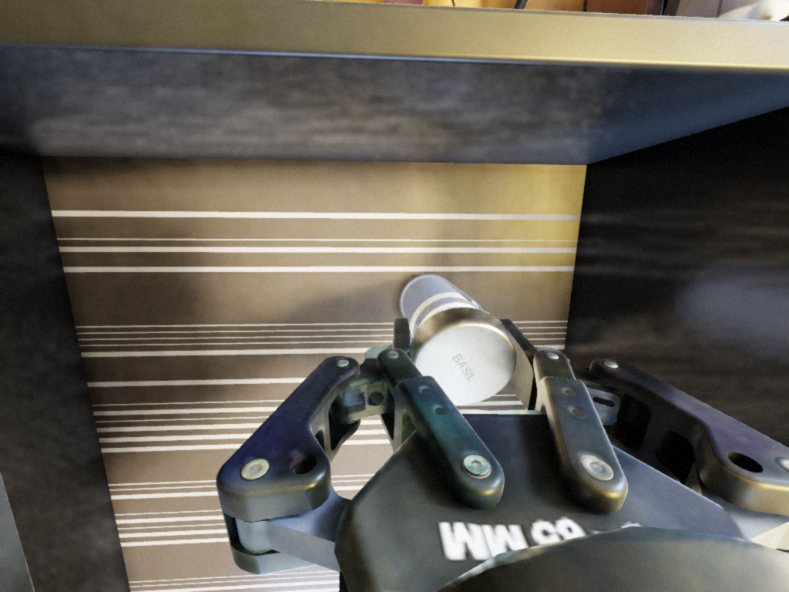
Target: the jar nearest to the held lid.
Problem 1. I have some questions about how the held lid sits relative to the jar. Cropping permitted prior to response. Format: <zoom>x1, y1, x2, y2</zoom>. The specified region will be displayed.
<zoom>360, 260, 540, 440</zoom>
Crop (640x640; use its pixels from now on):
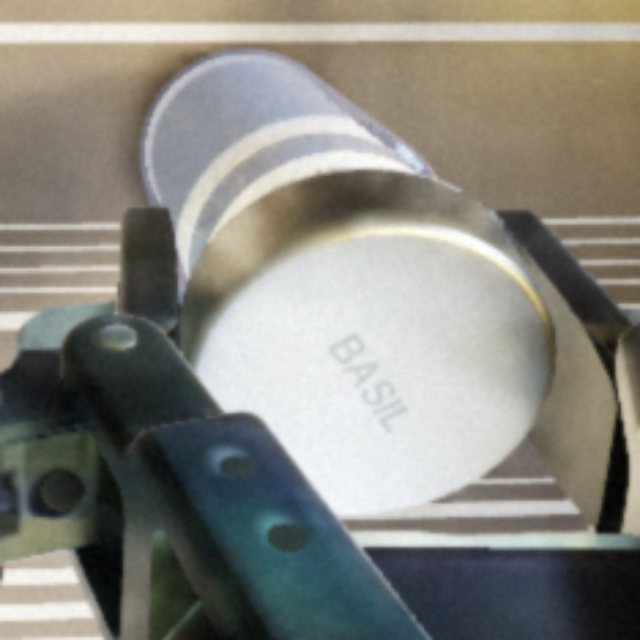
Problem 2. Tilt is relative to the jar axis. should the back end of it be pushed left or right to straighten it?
right
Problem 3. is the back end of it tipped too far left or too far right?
left
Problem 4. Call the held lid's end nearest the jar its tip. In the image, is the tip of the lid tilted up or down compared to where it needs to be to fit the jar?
up
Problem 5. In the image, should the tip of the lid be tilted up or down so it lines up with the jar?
down
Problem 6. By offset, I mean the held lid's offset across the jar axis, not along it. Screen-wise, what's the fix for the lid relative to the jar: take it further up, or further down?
Take it further down on the screen.
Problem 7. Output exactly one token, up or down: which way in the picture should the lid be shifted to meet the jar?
down
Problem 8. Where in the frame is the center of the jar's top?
x=318, y=260
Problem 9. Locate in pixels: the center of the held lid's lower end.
x=350, y=314
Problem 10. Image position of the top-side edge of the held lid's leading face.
x=367, y=165
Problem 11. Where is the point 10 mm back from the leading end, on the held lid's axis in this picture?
x=366, y=363
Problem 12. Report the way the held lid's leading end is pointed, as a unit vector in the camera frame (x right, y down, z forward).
[-0.02, -0.46, 0.89]
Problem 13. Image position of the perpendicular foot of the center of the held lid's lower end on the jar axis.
x=359, y=319
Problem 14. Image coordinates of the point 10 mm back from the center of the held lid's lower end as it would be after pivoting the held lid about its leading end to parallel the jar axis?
x=370, y=344
